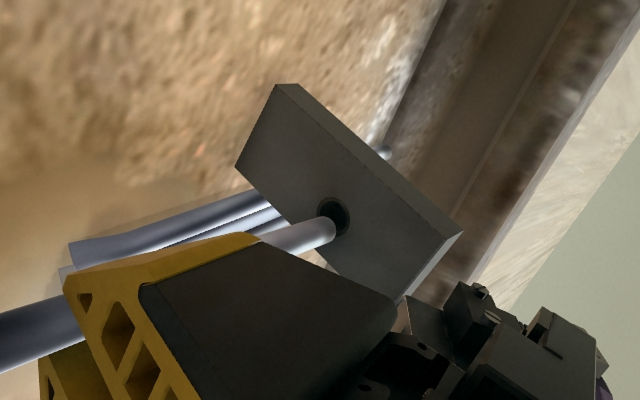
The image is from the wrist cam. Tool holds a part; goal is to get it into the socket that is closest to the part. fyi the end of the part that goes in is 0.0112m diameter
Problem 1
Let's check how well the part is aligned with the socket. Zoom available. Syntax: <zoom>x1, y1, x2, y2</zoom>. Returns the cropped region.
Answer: <zoom>240, 180, 360, 300</zoom>
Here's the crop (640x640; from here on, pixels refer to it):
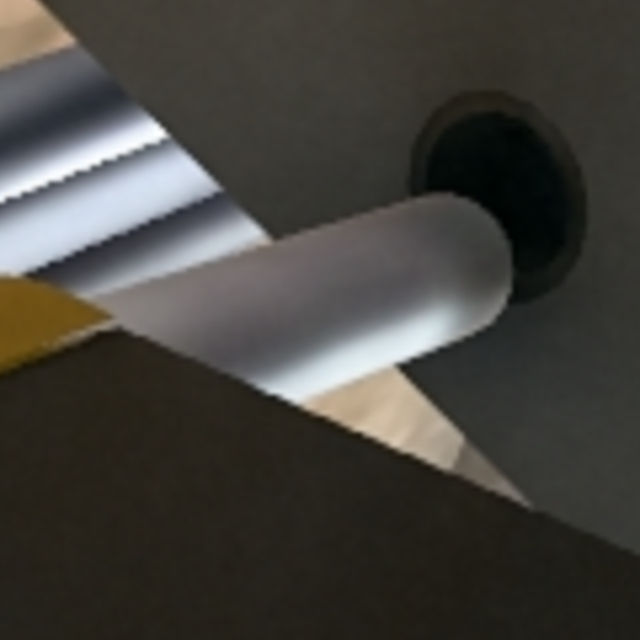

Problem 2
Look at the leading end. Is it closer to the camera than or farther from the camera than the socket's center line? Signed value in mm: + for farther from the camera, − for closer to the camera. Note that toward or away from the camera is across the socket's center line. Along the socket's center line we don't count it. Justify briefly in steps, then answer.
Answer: Leading end at [447, 265], socket at [496, 197]
Gap along the axis ≈ 1.0 mm
Pushed straight in, it lands at [455, 262]
Its miss has a component of 60.7 px farther from the camera
Scale that way ≈ 10.21 px/mm
Offset = 60.7 / 10.21 = 5.9 mm
Final answer: 5.9

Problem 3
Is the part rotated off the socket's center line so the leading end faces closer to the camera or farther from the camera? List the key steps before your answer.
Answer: If it were straight, the part would be seen about 38° from end-on
It's seen about 29° from end-on
Its tail end leans 38 - 29 = 9° closer to the camera, so its leading end points farther from the camera
Final answer: farther

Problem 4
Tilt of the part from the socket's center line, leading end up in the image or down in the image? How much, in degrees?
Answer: 1° down

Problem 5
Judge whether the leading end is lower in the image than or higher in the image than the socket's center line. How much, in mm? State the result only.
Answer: 3.6 mm lower

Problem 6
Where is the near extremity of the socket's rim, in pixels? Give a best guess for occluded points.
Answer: [564, 172]

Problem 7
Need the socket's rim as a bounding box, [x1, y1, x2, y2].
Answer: [425, 111, 569, 283]

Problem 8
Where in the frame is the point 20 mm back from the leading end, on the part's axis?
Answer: [321, 309]

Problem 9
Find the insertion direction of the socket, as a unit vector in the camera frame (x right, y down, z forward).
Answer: [0.59, -0.18, 0.79]

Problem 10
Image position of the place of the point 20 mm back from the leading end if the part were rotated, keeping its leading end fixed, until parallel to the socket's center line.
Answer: [288, 324]
